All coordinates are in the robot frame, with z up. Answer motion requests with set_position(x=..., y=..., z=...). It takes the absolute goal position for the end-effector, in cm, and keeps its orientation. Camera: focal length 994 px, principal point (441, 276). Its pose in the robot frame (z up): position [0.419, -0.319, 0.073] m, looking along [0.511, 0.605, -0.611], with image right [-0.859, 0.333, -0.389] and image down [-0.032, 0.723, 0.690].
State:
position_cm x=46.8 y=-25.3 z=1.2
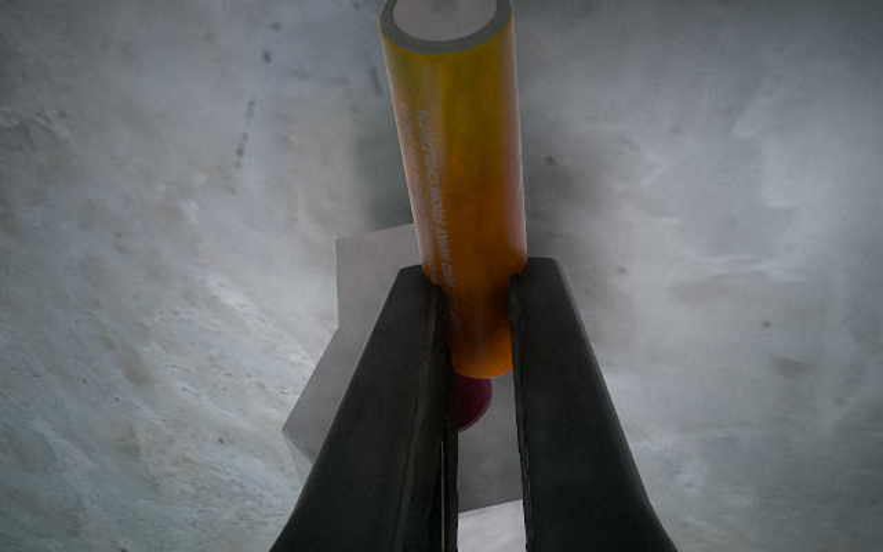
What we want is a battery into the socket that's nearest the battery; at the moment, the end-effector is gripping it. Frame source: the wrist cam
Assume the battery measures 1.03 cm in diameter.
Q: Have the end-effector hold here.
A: set_position(x=46.8, y=-25.3, z=1.2)
